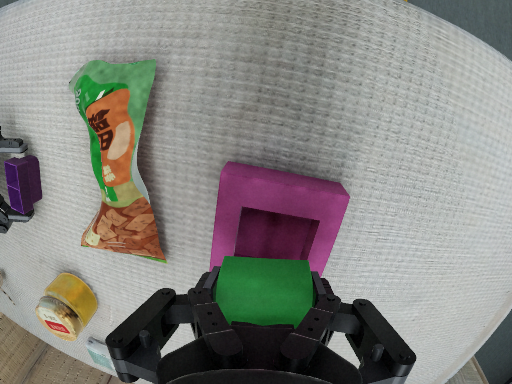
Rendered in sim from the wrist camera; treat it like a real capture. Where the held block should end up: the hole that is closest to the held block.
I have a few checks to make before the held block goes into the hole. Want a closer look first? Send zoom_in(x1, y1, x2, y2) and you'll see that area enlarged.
zoom_in(200, 140, 400, 340)
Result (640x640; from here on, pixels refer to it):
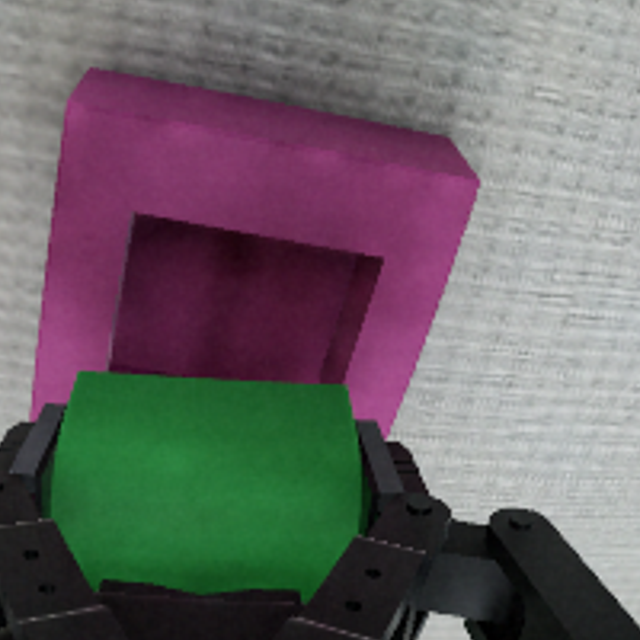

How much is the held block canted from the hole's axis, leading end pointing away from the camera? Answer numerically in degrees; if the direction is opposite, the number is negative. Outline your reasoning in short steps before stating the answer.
Leading end at (206, 480)
30 mm back along its center line: (200, 566)
If it were straight, that would be at (201, 570)
The difference has a component of 3.1 px toward the camera
At about 2.82 px/mm, that's 3.1 / 2.82 = 1.1 mm
Its back end leans asin(1.1 / 30) = 2° that way, so its leading end points away from the camera
Answer: 2

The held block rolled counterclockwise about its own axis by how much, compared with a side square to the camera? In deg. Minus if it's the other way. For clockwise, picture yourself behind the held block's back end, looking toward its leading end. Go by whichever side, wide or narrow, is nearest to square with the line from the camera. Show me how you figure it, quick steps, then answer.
Across its leading end, its midline runs from (81, 471) to (330, 485)
Square to the camera, that would run from (81, 471) to (331, 484)
So it's rolled about 0°
Answer: 0

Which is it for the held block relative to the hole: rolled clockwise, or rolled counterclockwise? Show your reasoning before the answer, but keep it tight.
Across its leading end, its midline runs from (81, 471) to (330, 485)
Matched to the hole, that would run from (82, 457) to (327, 498)
So it's rolled about 8° counterclockwise
Answer: counterclockwise

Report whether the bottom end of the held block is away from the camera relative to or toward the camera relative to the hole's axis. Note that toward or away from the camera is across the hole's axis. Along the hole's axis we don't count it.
away

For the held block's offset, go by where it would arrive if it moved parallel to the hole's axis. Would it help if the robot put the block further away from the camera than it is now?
No

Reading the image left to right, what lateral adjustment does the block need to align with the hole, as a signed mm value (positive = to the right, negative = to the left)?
+5.7 mm

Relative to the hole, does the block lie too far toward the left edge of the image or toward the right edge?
It lies too far toward the left edge.

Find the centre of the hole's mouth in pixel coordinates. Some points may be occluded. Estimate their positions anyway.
(233, 342)

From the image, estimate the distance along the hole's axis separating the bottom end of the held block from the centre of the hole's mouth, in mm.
29.3 mm

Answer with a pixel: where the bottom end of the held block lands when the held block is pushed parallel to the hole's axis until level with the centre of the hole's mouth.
(209, 409)

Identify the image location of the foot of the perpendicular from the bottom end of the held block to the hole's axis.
(232, 411)
